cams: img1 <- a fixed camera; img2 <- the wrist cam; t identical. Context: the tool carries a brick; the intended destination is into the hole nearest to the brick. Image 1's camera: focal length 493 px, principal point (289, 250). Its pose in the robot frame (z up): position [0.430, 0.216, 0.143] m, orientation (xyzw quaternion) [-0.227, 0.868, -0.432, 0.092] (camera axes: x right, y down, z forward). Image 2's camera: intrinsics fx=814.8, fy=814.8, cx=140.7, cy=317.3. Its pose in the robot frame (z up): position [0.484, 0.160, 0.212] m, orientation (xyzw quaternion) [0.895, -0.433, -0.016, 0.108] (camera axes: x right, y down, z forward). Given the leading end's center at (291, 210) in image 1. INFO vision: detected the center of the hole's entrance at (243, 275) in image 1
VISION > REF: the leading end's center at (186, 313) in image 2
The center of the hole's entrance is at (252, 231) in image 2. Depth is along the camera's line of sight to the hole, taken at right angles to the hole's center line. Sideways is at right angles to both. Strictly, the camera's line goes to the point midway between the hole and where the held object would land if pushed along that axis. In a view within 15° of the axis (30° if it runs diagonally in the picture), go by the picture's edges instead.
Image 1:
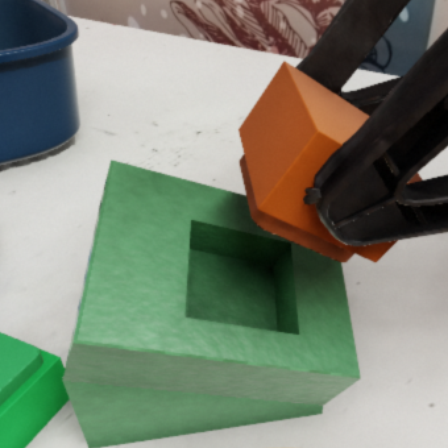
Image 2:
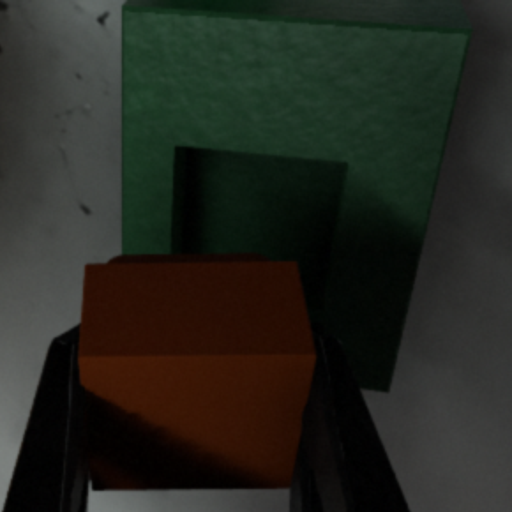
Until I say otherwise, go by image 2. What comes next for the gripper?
Swing the brick's tail end 15° to the left and 9° nearer to the camera, pivoting on its leading end. Shift the brick 0.73 cm to the right and 0.18 cm further from the camera. Then push it straight in.
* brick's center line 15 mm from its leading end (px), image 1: (331, 161)
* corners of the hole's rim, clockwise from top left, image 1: (191, 219), (290, 242), (299, 335), (184, 317)
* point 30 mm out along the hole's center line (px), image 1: (286, 213)
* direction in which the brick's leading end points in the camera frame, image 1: [-0.57, 0.68, 0.46]
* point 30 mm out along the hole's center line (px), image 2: (232, 307)
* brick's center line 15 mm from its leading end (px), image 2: (190, 381)
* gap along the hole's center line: 3.85 cm
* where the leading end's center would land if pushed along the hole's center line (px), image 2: (220, 214)
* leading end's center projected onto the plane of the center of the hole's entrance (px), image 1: (234, 293)
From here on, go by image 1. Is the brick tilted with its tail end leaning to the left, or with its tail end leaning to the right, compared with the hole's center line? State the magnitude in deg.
4° right
